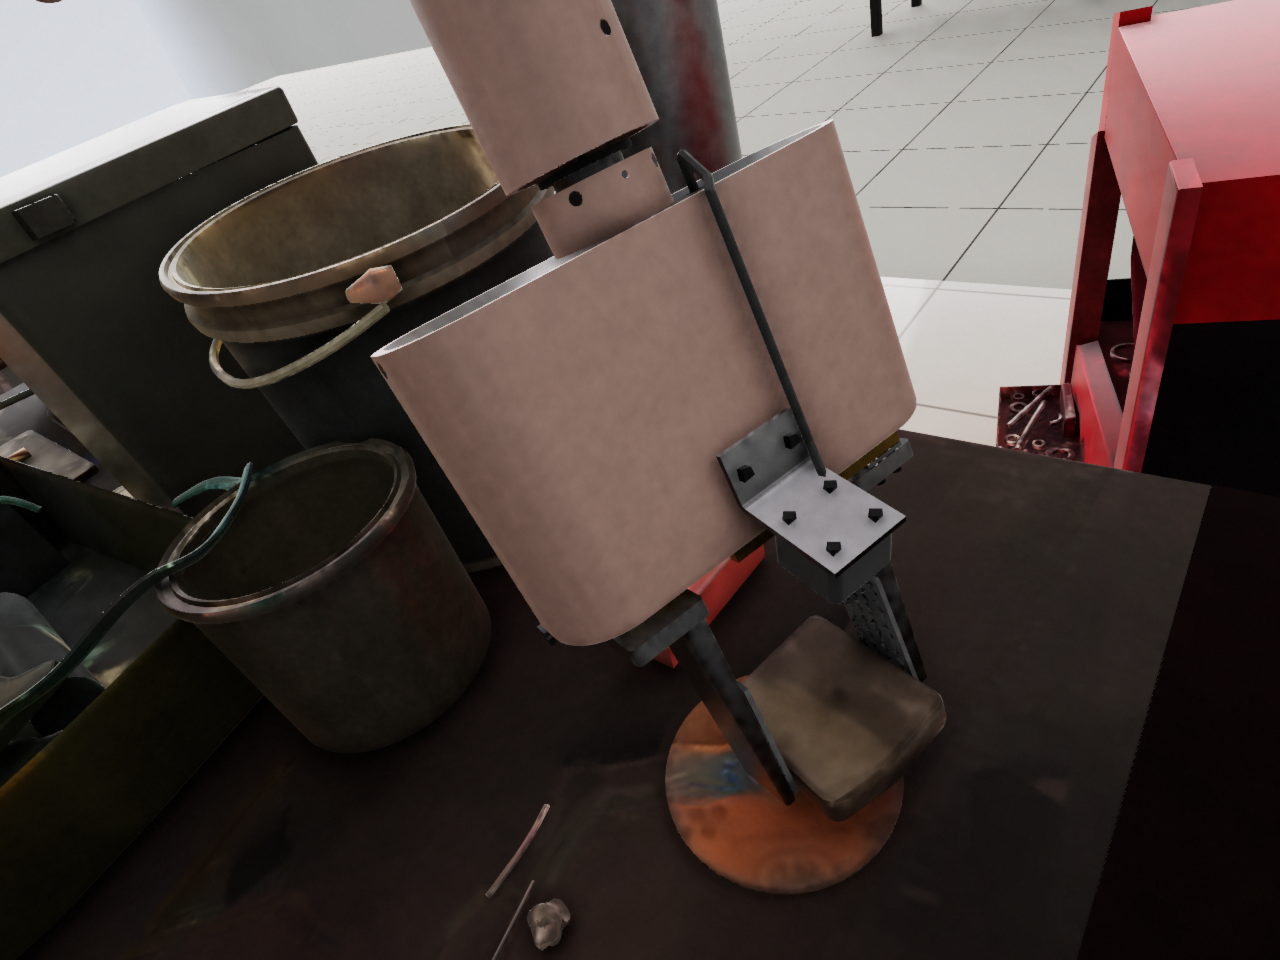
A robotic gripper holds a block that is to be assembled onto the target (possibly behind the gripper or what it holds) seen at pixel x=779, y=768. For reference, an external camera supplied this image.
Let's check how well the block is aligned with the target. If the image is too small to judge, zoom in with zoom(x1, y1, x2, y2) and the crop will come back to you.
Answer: zoom(480, 240, 1200, 960)
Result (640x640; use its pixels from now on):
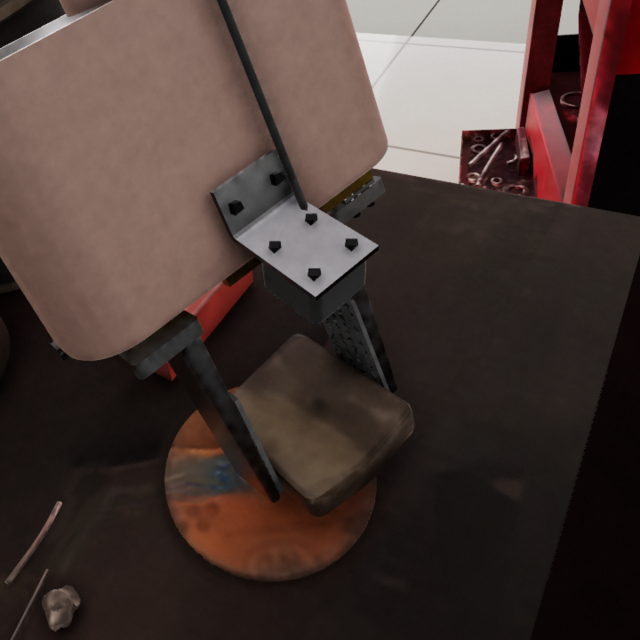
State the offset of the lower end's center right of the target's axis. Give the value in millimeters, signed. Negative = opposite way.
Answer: +23.6
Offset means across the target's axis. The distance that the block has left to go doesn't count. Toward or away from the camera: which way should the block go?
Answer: Toward the camera
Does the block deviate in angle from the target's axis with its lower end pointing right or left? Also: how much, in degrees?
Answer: 0°
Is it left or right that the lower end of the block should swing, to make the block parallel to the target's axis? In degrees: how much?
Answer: 0°
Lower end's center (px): (313, 426)
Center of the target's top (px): (266, 469)
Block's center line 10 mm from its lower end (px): (311, 413)
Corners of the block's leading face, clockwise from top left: (213, 426), (303, 345), (422, 426), (326, 528)
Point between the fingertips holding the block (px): (317, 429)
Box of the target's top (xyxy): [165, 382, 375, 580]
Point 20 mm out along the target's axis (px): (259, 445)
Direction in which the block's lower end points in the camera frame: [0.25, 0.75, 0.61]
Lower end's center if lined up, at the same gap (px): (260, 447)
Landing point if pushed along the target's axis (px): (317, 449)
